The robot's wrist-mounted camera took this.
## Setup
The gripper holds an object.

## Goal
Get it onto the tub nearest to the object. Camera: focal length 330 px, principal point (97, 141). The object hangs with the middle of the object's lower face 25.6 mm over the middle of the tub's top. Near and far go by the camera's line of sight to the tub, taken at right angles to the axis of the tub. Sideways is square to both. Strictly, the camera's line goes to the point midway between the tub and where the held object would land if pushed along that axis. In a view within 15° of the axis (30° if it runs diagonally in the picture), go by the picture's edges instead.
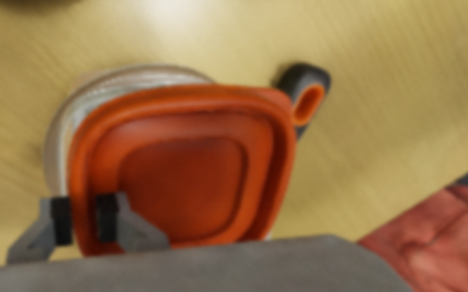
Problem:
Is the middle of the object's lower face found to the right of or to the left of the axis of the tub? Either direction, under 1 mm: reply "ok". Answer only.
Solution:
right
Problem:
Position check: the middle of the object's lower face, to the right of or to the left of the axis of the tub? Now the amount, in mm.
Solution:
right, 12.4 mm
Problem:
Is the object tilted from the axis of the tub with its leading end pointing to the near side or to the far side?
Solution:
far side
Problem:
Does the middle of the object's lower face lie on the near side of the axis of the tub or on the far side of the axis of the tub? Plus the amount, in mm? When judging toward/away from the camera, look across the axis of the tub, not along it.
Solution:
near side, 5.2 mm
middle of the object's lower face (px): (179, 184)
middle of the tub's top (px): (148, 172)
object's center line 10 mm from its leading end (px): (185, 195)
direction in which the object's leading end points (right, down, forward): [-0.11, -0.48, 0.87]
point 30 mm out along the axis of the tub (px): (163, 205)
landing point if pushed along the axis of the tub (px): (163, 157)
